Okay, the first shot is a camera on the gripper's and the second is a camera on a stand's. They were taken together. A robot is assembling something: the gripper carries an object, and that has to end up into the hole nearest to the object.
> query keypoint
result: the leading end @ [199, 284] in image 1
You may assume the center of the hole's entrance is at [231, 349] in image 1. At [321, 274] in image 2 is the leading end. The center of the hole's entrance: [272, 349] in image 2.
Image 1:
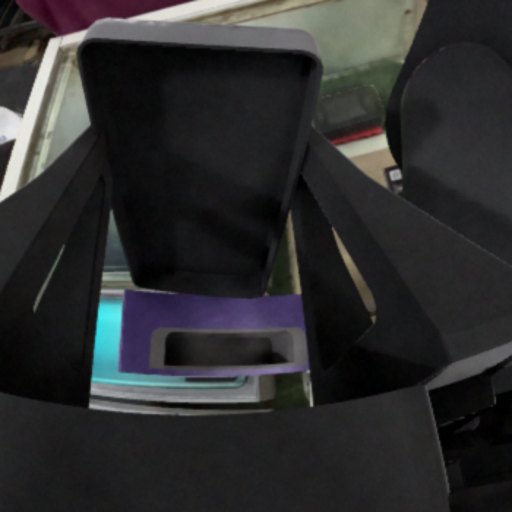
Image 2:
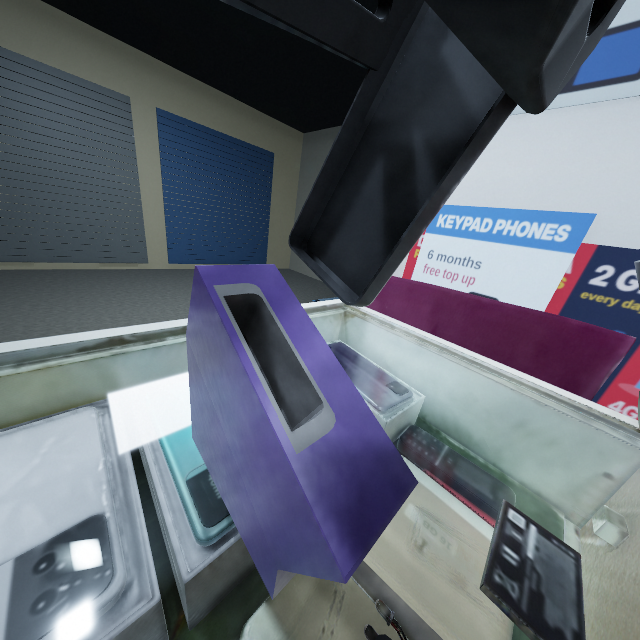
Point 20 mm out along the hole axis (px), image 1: [245, 346]
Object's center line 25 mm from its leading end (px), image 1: [199, 255]
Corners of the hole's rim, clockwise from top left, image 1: [165, 331], [292, 330], [294, 362], [164, 365]
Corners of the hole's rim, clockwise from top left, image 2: [222, 296], [258, 292], [327, 410], [291, 432]
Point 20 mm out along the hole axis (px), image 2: [293, 312]
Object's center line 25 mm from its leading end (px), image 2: [357, 213]
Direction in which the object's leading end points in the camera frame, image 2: [-0.49, 0.76, 0.42]
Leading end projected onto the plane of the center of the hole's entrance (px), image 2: [303, 304]
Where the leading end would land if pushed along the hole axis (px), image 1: [191, 292]
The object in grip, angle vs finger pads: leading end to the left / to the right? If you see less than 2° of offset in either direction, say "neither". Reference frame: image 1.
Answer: neither
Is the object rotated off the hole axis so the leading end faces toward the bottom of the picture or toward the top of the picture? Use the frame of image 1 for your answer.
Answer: Down
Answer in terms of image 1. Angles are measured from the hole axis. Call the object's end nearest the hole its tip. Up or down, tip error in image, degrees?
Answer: Down 13°
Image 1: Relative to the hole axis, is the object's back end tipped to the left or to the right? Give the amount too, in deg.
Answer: 10° left
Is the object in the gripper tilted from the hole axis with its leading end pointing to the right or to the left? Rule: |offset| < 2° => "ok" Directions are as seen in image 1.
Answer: Right
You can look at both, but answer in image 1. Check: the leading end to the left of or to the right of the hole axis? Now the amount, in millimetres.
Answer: 16.2 mm left
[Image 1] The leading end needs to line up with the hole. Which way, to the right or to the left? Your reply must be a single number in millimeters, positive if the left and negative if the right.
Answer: -16.2
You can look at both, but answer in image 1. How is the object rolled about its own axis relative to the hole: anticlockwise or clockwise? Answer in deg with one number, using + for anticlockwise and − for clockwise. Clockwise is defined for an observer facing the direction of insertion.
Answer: -7
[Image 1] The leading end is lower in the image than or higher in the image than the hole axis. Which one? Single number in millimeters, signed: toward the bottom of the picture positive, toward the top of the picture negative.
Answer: -24.9
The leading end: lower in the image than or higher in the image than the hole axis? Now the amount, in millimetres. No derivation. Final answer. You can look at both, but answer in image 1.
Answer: 24.9 mm higher
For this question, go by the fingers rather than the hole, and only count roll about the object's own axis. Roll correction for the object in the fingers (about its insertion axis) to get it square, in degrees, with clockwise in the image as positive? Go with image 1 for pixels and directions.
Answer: -6°
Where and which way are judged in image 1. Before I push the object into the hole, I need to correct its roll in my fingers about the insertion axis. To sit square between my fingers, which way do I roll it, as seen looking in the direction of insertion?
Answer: Counterclockwise
